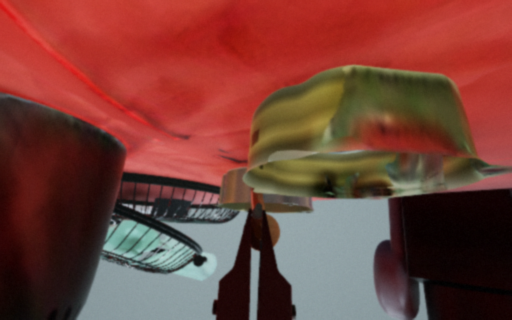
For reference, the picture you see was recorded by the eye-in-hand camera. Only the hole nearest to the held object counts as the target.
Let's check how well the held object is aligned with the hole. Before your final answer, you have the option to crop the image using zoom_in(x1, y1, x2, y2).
zoom_in(210, 160, 310, 260)
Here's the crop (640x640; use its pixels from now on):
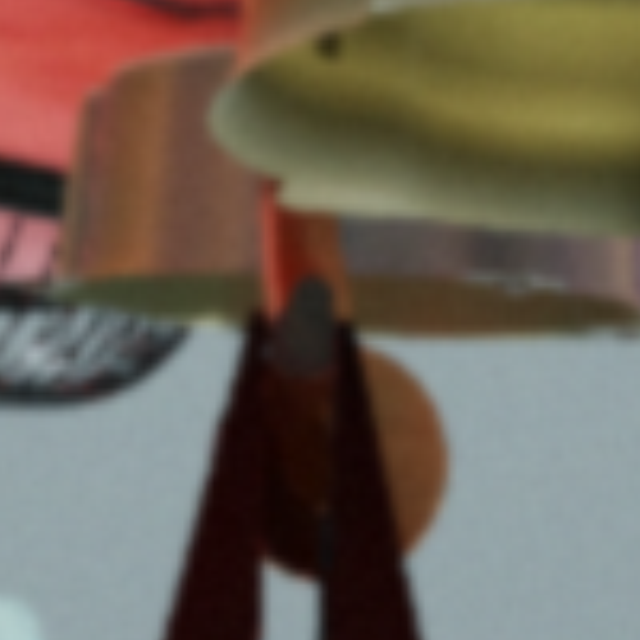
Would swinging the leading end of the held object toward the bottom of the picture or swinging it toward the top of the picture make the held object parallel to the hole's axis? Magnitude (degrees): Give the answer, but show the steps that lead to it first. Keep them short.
Leading end at [303, 345]
10 mm back along its center line: [308, 320]
If it were straight, that would be at [312, 336]
The difference has a component of 15.8 px toward the top of the picture
At about 13.11 px/mm, that's 15.8 / 13.11 = 1.2 mm
Its back end leans asin(1.2 / 10) = 7° that way, so its leading end points toward the bottom of the picture
So: Up, 7°
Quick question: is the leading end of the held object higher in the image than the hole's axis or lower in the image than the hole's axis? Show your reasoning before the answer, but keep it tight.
Leading end at [303, 345], hole at [332, 459]
Gap along the axis ≈ 0.7 mm
Pushed straight in, it lands at [302, 345]
Its miss has a component of 114.1 px toward the top of the picture
Scale that way ≈ 12.37 px/mm
Offset = 114.1 / 12.37 = 9.2 mm
So: Higher
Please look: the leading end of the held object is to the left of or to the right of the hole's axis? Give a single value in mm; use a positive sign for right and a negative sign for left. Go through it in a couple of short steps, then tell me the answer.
Leading end at [303, 345], hole at [332, 459]
Gap along the axis ≈ 0.7 mm
Pushed straight in, it lands at [302, 345]
Its miss has a component of 29.2 px left
Scale that way ≈ 11.93 px/mm
Offset = 29.2 / 11.93 = 2.4 mm
So: -2.4
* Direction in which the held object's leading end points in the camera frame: [-0.03, 0.40, 0.92]
